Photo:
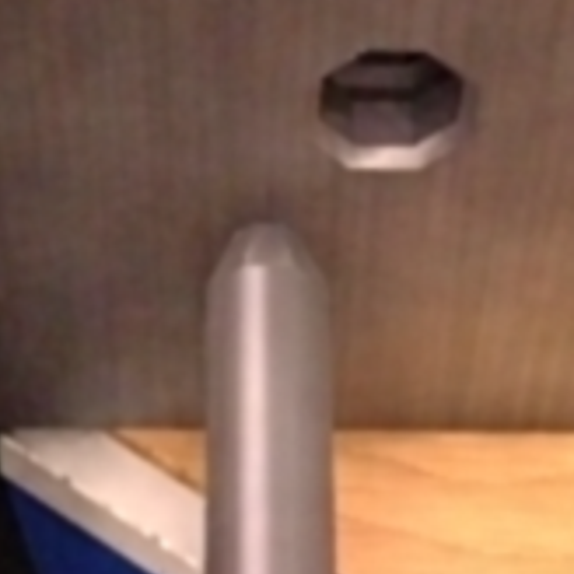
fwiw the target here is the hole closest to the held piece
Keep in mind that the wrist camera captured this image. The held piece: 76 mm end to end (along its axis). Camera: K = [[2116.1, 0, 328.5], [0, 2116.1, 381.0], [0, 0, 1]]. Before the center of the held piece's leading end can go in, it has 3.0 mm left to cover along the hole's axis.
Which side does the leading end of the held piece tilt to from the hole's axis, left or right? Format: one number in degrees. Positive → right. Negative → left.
0
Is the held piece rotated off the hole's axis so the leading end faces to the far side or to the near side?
Near side
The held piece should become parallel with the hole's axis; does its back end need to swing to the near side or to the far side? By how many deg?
4° to the near side
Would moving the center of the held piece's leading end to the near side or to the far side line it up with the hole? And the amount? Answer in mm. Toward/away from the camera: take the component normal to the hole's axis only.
9.0 mm to the near side
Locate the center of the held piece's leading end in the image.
(266, 237)
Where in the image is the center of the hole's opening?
(392, 110)
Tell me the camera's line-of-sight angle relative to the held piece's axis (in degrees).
56
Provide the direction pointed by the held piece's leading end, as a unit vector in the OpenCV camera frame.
[-0.02, -0.86, 0.51]
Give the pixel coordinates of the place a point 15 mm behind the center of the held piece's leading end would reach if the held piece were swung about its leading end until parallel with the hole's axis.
(268, 423)
